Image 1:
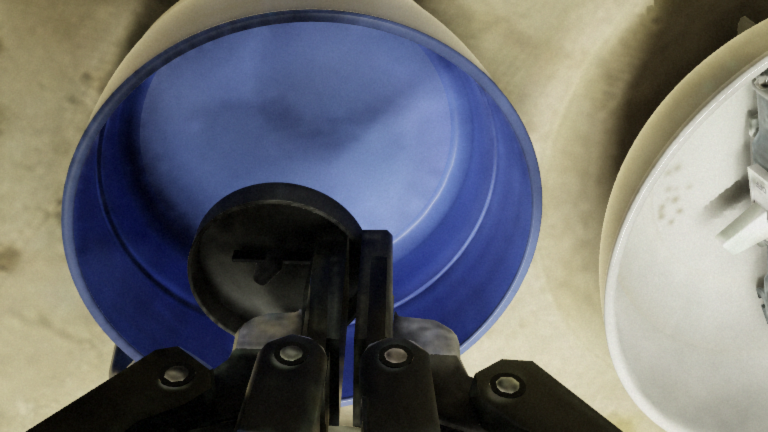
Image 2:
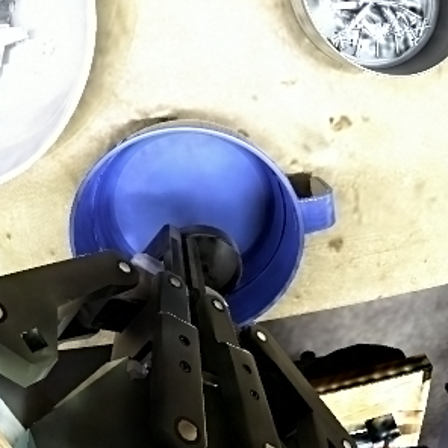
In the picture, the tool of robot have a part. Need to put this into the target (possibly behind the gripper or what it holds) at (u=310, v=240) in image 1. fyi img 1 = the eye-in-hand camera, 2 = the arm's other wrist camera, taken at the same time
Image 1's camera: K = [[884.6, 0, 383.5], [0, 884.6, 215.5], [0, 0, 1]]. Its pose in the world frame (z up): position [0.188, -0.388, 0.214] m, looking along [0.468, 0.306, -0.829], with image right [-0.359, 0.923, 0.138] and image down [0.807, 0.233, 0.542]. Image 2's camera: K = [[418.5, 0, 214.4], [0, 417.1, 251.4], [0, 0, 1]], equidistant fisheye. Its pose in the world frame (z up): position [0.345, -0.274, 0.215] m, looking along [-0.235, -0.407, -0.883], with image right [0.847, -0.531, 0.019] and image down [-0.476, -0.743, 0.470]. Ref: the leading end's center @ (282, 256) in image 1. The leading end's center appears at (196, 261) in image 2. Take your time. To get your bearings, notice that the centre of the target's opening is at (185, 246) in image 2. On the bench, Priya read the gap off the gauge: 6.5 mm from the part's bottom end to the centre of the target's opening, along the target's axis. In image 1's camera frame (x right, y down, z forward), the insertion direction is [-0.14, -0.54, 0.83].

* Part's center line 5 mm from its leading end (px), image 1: (280, 270)
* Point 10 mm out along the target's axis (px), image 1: (314, 266)
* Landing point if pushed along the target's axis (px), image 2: (196, 254)
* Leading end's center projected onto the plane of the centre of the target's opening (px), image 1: (281, 240)
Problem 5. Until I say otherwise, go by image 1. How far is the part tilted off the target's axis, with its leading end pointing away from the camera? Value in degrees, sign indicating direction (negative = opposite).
1.8
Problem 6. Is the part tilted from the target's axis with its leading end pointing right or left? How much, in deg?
8.5° right
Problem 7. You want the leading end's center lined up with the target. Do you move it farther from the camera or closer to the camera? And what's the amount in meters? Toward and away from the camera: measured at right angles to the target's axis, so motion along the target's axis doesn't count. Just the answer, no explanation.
0.0008 m farther
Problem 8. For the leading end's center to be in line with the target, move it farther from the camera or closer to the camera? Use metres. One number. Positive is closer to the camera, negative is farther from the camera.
-0.0008
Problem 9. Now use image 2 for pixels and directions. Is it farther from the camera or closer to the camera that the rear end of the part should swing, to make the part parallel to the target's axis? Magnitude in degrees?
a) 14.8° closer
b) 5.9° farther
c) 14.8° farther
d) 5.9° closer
d
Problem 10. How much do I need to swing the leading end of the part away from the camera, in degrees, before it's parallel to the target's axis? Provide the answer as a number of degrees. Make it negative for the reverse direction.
5.9
